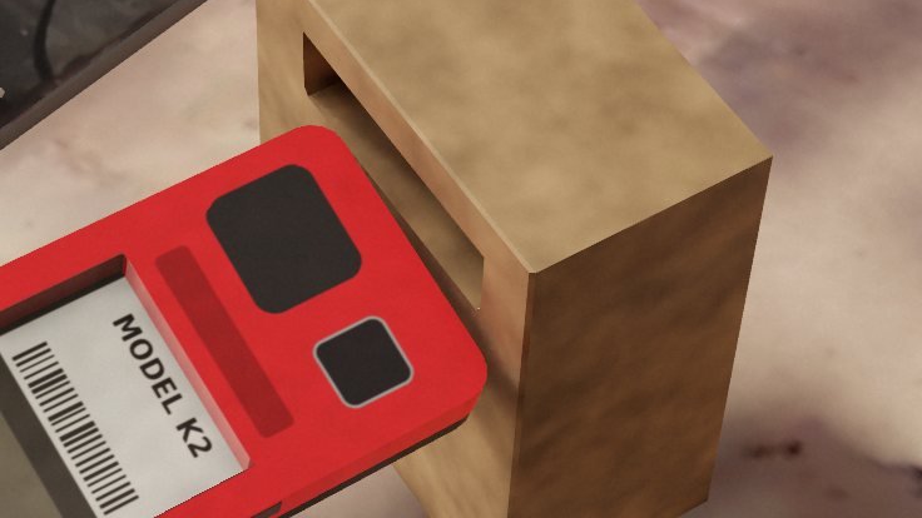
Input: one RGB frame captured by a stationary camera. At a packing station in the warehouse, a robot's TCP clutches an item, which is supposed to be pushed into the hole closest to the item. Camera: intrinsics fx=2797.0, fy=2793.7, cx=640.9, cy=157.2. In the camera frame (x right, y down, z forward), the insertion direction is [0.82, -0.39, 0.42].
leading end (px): [405, 265]
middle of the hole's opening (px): [390, 170]
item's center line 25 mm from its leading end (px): [251, 342]
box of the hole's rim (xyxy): [302, 30, 484, 315]
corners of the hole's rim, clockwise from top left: [302, 30], [484, 257], [480, 315], [303, 91]
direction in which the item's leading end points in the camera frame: [0.81, -0.41, 0.41]
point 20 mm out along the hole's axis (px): [265, 228]
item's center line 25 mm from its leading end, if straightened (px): [250, 339]
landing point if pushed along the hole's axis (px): [421, 257]

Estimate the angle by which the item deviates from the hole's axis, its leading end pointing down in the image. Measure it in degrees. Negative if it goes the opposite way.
-1

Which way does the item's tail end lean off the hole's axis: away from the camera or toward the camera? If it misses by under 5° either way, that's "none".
none

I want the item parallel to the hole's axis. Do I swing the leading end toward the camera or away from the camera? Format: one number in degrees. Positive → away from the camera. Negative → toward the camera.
0

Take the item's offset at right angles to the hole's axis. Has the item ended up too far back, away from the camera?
Yes

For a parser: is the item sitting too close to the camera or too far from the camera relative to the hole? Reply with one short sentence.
It is too far from the camera.

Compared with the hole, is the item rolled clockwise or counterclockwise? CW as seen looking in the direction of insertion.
clockwise

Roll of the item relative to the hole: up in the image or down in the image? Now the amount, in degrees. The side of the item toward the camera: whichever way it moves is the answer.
14° down
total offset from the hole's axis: 13.5 mm
